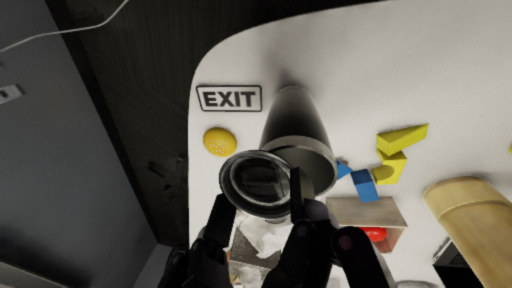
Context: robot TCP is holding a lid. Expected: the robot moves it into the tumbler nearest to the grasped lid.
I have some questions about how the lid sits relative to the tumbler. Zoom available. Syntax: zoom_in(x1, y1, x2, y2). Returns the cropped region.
zoom_in(170, 28, 430, 288)
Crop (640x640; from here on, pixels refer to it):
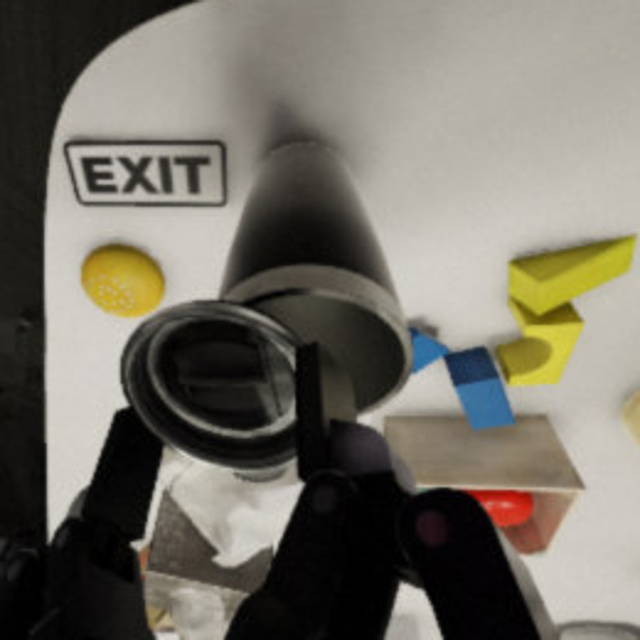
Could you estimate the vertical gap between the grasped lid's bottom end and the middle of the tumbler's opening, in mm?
7.2 mm
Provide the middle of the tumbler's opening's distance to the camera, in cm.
15.1 cm
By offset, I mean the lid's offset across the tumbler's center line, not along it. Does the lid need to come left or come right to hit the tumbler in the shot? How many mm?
Right, 27.2 mm
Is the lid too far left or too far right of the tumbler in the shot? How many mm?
Left, 27.2 mm
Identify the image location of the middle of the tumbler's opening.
(305, 365)
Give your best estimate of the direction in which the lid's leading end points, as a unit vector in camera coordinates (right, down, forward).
[0.27, -0.47, 0.84]
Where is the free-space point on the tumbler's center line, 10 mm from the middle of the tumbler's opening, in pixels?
(305, 388)
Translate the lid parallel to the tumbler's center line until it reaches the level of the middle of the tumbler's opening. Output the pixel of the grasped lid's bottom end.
(228, 360)
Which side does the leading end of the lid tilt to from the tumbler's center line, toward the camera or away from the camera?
Away
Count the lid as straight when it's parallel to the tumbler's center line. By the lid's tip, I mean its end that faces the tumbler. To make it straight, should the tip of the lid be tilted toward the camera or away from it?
The tip should be tilted 10° toward the camera.
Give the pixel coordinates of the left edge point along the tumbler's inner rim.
(213, 357)
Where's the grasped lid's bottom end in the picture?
(226, 376)
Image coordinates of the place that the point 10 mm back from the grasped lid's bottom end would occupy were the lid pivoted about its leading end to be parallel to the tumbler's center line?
(222, 400)
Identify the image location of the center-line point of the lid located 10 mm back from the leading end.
(219, 396)
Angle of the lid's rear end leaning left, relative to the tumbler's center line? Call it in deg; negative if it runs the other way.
+6
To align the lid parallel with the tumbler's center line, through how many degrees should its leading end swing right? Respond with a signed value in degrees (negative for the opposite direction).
-6
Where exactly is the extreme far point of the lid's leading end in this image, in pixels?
(224, 438)
